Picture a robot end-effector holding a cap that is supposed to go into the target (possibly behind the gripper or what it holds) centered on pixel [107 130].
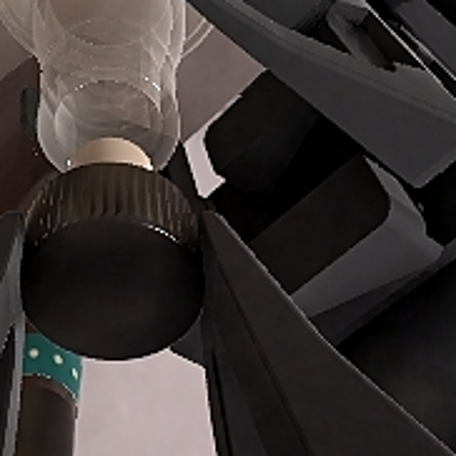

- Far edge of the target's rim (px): (107, 176)
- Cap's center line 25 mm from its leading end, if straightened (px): (110, 279)
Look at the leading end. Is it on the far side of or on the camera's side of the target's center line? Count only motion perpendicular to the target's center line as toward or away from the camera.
Camera's side
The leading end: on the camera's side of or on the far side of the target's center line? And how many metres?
Camera's side, 0.0021 m
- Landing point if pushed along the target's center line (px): (109, 121)
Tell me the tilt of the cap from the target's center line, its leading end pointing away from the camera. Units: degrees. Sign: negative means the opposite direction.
-1
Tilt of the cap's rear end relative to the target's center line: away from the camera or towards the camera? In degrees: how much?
Away, 1°
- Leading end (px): (109, 168)
